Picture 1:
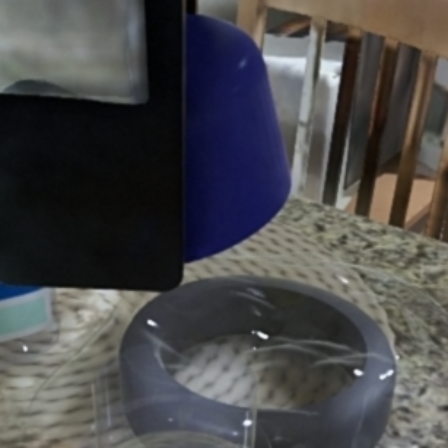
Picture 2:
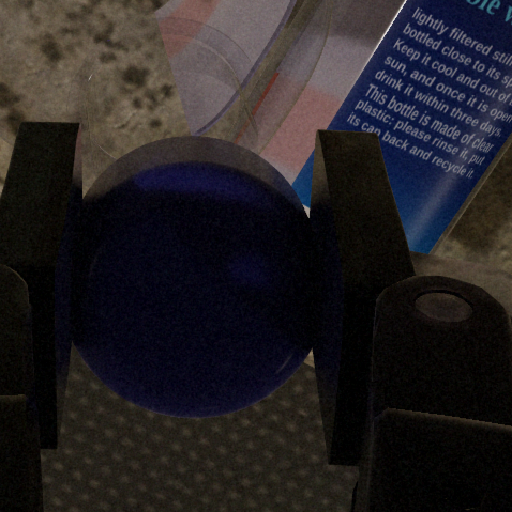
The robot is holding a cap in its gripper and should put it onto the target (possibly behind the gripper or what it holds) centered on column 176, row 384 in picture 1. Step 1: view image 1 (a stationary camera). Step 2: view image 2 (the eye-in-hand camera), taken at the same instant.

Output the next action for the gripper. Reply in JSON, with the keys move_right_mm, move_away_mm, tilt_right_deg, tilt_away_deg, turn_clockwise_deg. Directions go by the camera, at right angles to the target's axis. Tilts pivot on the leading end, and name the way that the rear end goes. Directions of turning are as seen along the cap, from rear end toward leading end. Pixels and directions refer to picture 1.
{"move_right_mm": -0.1, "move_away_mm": 1.5, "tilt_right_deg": 15, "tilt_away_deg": 6, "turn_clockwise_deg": 0}
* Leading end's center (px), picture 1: (176, 201)
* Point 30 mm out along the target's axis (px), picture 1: (175, 207)
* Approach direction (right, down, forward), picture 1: [-0.11, 0.80, 0.58]
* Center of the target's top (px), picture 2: (175, 148)
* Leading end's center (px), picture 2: (190, 255)
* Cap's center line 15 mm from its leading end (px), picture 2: (192, 288)
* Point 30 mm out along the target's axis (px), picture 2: (201, 247)
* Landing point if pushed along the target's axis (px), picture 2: (165, 150)
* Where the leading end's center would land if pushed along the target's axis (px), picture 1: (177, 390)
